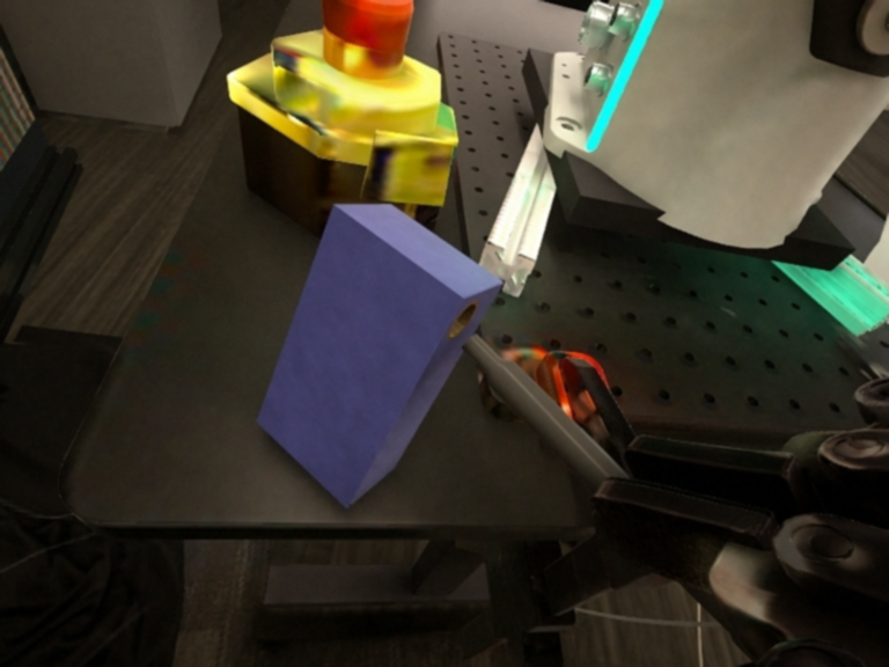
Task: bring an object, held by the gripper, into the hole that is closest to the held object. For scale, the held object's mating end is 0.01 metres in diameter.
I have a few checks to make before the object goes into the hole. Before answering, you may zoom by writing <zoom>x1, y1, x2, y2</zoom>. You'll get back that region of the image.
<zoom>400, 270, 580, 450</zoom>
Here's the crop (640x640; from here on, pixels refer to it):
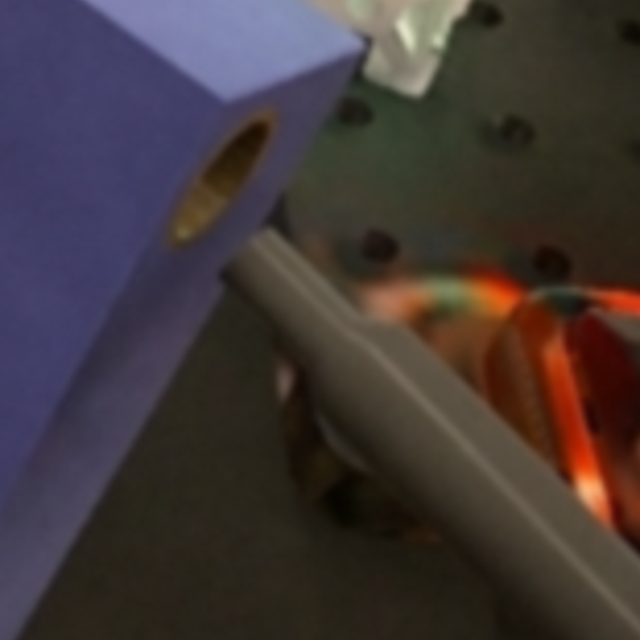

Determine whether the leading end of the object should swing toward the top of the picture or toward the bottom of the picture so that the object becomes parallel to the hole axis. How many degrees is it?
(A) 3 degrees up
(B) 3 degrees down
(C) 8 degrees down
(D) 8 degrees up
C

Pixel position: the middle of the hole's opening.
(223, 179)

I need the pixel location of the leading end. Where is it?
(245, 253)

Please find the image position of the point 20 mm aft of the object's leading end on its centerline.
(423, 433)

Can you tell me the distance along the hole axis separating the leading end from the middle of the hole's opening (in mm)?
4.6

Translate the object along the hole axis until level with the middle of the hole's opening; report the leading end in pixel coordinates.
(201, 220)

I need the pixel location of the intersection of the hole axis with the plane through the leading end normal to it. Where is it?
(268, 213)

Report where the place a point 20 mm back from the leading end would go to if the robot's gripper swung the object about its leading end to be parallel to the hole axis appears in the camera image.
(448, 404)
